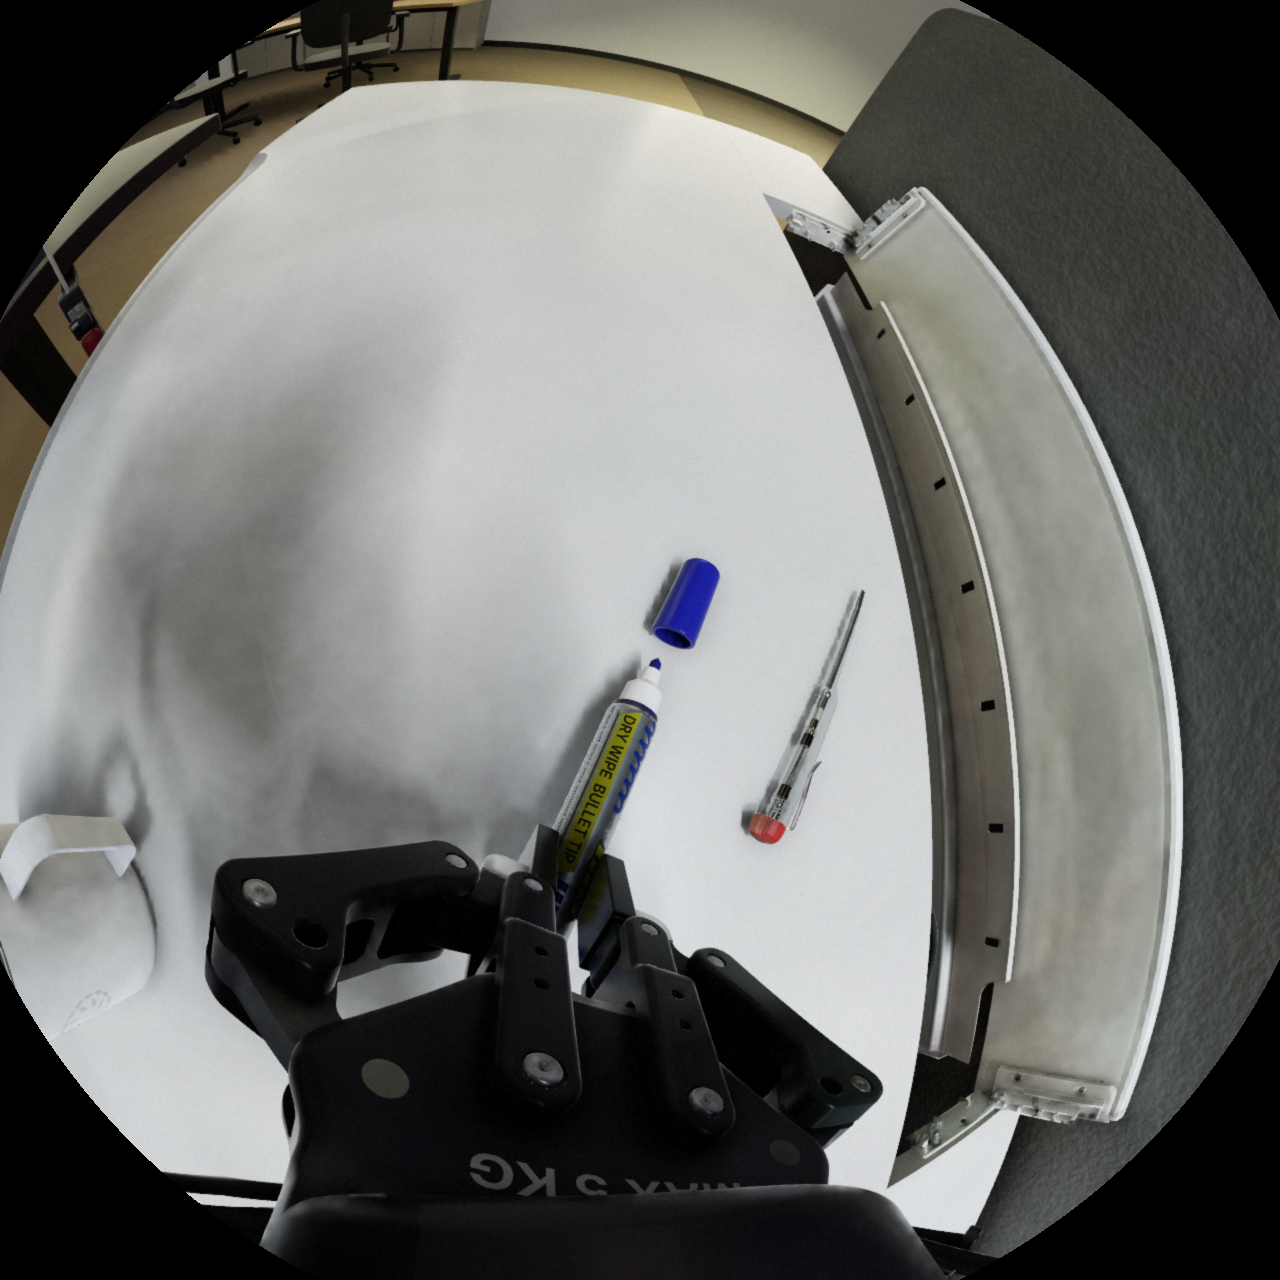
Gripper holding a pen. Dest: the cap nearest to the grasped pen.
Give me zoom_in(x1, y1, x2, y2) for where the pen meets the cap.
zoom_in(570, 590, 740, 760)
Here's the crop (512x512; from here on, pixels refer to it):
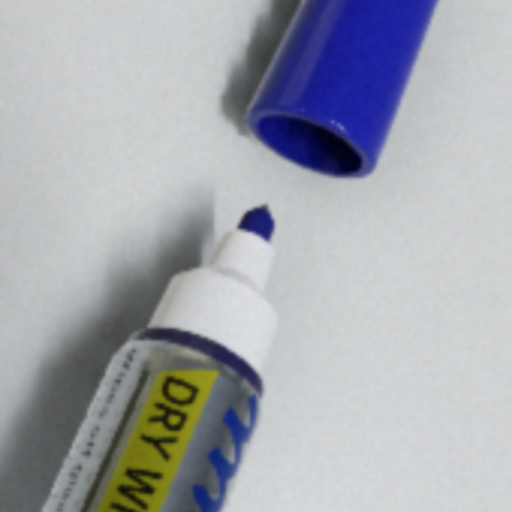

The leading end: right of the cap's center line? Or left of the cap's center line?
Left

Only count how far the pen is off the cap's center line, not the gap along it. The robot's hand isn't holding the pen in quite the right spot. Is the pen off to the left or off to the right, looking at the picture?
It's off to the left.

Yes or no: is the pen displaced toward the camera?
Yes

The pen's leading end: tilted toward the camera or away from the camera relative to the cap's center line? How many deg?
Away, 12°

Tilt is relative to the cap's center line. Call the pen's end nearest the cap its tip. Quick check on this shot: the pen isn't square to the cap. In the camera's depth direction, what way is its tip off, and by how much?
Away from the camera, 12°

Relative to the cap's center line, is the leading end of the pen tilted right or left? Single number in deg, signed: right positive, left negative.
-1
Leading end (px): (266, 202)
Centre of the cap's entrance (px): (309, 145)
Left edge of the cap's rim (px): (257, 122)
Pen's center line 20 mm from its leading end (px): (212, 331)
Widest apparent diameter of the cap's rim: 112 px
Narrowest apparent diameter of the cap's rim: 42 px
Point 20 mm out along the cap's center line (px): (253, 274)
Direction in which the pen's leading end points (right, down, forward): [0.36, -0.77, 0.53]

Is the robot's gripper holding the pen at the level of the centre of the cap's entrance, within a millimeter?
No
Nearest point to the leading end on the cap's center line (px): (275, 222)
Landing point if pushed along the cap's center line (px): (301, 123)
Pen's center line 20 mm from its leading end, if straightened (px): (206, 340)
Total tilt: 12°
